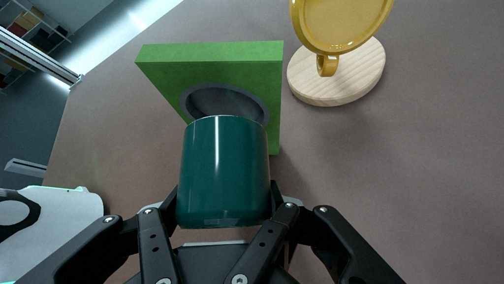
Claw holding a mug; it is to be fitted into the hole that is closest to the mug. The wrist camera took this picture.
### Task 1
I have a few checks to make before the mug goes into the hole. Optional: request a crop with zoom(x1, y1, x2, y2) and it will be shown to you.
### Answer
zoom(70, 0, 340, 270)
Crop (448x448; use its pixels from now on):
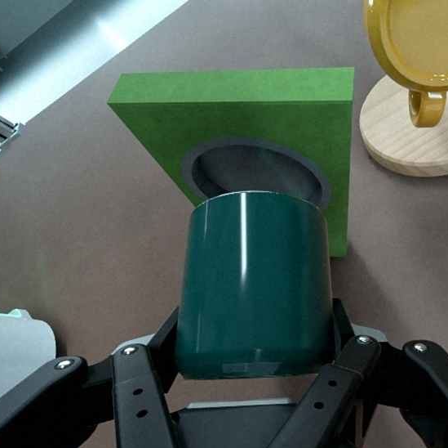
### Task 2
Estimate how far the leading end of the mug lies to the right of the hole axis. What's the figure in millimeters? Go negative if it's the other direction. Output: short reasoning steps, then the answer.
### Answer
Leading end at (259, 227), hole at (257, 189)
Gap along the axis ≈ 26.7 mm
Pushed straight in, it lands at (267, 185)
Its miss has a component of 8.9 px to the right
Scale that way ≈ 1.73 px/mm
Offset = 8.9 / 1.73 = 5.1 mm
Answer: 5.1
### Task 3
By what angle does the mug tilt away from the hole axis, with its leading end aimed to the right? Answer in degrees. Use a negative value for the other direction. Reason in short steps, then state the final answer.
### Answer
Leading end at (259, 227)
50 mm back along its center line: (258, 321)
If it were straight, that would be at (242, 321)
The difference has a component of 15.6 px to the right
At about 2.13 px/mm, that's 15.6 / 2.13 = 7.3 mm
Its tail end leans asin(7.3 / 50) = 8° that way, so its leading end points to the left
Answer: -8
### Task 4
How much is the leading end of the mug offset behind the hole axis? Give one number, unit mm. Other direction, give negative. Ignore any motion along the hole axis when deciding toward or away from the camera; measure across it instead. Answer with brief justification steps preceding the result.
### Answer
Leading end at (259, 227), hole at (257, 189)
Gap along the axis ≈ 26.7 mm
Pushed straight in, it lands at (267, 185)
Its miss has a component of 5.4 px toward the viewer
Scale that way ≈ 0.9 px/mm
Offset = 5.4 / 0.9 = 6.0 mm
Answer: -6.0
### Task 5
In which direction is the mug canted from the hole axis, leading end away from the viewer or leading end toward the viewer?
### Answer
away
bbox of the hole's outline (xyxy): [191, 144, 322, 219]
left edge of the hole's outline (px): (191, 174)
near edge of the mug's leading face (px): (267, 190)
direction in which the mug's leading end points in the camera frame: [-0.04, -0.90, 0.43]
